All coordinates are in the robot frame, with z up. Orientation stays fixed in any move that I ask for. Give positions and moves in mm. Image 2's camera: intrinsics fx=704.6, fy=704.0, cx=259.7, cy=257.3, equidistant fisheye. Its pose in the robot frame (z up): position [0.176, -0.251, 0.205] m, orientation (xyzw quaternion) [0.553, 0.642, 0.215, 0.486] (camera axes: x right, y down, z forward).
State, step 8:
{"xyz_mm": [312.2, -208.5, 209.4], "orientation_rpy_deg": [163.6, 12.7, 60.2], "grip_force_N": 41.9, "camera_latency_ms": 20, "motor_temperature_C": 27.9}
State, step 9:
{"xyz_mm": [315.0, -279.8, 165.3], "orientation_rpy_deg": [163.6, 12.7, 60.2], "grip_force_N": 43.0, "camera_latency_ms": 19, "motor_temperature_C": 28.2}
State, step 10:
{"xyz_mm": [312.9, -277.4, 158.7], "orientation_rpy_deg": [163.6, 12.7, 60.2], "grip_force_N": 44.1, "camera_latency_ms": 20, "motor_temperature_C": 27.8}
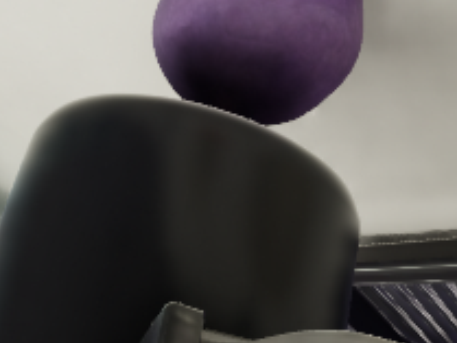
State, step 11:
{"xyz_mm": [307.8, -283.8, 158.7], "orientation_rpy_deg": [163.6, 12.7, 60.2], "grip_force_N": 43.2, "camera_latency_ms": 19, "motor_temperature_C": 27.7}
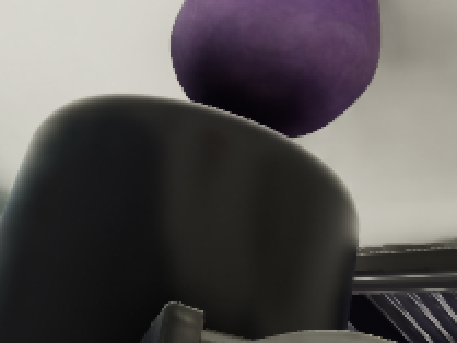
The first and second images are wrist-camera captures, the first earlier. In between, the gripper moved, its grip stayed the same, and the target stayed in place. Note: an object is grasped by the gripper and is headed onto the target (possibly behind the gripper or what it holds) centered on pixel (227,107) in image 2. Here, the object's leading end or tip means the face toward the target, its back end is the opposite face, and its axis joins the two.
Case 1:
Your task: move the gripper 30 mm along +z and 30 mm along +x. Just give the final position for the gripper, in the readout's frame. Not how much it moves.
[337.8, -283.8, 188.7]

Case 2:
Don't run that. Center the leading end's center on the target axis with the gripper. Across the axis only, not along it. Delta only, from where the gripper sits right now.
[-4.4, 0.5, 0.0]

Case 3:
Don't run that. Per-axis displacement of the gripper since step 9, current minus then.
[-7.2, -4.0, -6.6]
